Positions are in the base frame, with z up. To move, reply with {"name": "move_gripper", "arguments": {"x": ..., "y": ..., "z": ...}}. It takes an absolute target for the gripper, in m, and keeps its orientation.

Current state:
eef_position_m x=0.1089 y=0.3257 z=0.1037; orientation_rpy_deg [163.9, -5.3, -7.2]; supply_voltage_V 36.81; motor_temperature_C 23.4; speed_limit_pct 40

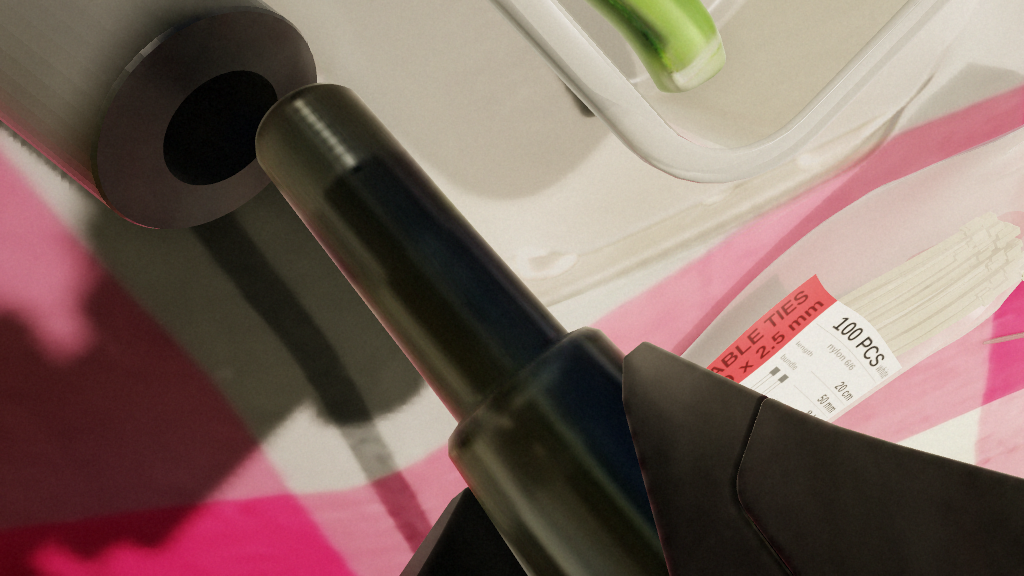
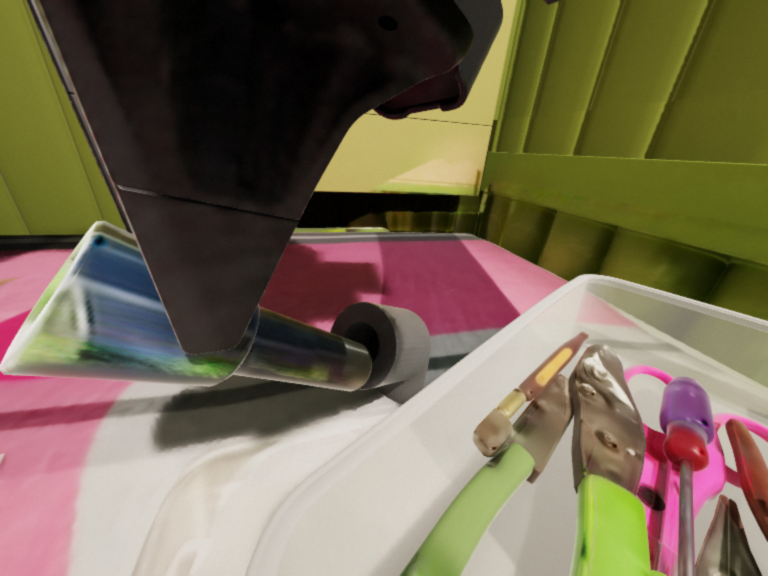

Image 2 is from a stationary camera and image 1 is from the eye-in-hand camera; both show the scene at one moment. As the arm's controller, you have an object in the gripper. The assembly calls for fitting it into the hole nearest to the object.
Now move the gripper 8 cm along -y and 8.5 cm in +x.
{"name": "move_gripper", "arguments": {"x": 0.1939, "y": 0.2457, "z": 0.1037}}
